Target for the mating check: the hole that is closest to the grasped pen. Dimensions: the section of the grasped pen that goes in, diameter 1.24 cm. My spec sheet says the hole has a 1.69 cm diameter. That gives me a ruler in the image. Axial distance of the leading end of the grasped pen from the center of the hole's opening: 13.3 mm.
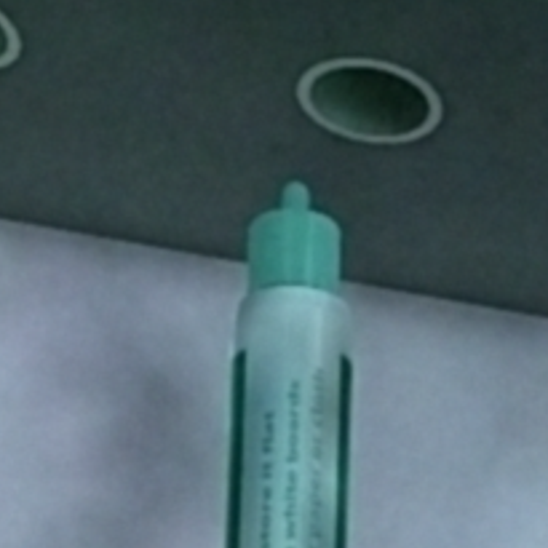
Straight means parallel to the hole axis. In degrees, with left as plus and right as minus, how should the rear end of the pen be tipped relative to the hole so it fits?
+8°
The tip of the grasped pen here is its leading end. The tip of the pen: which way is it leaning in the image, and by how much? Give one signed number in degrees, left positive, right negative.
8°
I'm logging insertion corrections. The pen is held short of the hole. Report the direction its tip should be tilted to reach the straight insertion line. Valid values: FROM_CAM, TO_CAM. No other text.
TO_CAM
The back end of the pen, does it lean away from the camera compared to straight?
No
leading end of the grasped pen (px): [295, 183]
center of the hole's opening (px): [369, 102]
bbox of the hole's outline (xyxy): [309, 66, 430, 136]
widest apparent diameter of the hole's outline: 123 px
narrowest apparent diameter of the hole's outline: 68 px
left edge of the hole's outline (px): [308, 90]
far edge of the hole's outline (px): [362, 134]
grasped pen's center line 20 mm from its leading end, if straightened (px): [271, 322]
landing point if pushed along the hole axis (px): [312, 93]
